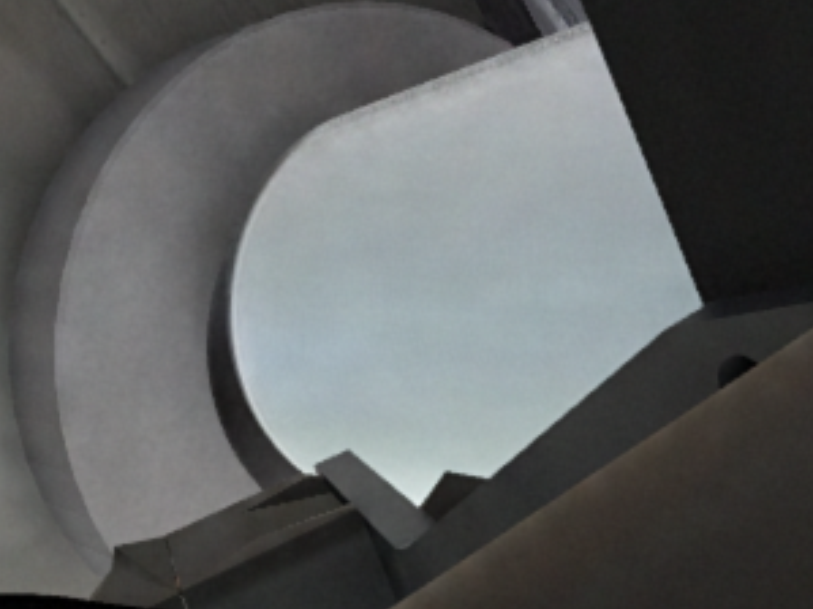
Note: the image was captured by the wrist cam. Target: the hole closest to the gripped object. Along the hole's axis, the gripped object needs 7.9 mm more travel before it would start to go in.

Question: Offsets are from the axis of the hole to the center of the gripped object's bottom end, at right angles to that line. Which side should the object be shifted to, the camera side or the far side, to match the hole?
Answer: The far side, 1.5 mm.
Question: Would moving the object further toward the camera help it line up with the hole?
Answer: No
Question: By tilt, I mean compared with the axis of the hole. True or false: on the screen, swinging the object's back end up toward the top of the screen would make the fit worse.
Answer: True
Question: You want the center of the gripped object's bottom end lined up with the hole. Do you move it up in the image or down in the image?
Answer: down
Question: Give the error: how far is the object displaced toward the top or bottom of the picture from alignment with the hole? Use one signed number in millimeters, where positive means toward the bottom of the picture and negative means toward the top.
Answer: -6.4 mm
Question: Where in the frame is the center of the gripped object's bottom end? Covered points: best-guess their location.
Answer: (404, 301)
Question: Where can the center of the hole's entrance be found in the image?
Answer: (390, 335)
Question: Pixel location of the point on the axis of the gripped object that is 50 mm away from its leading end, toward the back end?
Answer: (551, 277)
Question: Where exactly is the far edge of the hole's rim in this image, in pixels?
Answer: (554, 340)
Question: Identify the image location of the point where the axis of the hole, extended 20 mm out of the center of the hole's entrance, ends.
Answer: (441, 338)
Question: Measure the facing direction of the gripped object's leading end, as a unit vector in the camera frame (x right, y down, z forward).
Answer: [-0.52, 0.20, 0.83]
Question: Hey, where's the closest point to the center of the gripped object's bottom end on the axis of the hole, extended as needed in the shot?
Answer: (409, 336)
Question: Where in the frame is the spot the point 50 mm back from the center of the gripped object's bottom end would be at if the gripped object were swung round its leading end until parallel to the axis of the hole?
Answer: (550, 304)
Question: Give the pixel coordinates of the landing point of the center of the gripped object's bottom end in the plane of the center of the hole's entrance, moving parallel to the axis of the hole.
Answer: (385, 301)
